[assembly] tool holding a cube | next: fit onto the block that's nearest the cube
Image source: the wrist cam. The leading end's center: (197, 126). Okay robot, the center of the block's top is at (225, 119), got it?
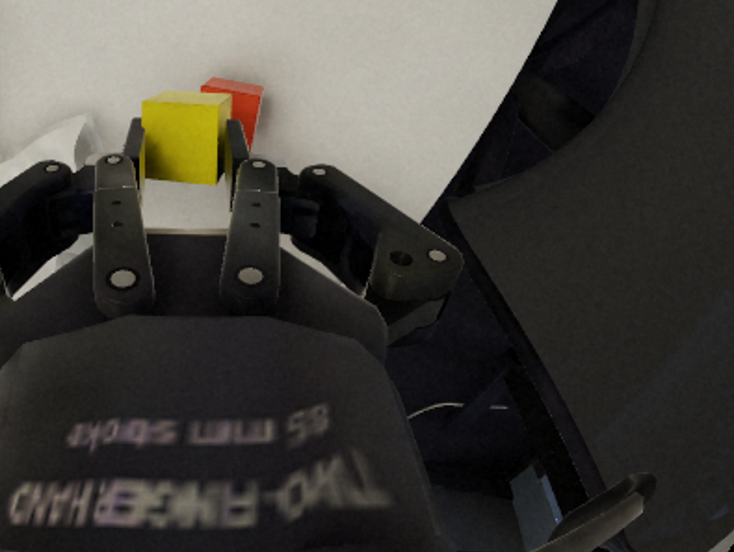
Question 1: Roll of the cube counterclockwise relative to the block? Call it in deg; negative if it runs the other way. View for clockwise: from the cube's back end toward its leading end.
8
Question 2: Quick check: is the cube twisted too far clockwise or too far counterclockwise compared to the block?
counterclockwise
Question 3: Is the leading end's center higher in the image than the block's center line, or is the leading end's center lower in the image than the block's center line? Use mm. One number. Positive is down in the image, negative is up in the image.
-3
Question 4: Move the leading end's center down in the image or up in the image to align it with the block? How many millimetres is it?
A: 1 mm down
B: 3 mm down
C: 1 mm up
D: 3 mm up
B
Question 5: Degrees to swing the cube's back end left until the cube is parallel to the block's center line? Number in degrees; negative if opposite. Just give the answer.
0
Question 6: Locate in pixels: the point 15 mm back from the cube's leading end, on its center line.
(188, 134)
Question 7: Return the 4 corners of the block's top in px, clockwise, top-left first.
(200, 84), (260, 96), (249, 153), (191, 141)
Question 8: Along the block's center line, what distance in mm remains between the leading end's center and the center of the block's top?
Hard to tell at this size: probably 22 to 45 mm. A closer look would help.
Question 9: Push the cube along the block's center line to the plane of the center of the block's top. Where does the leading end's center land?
(210, 112)
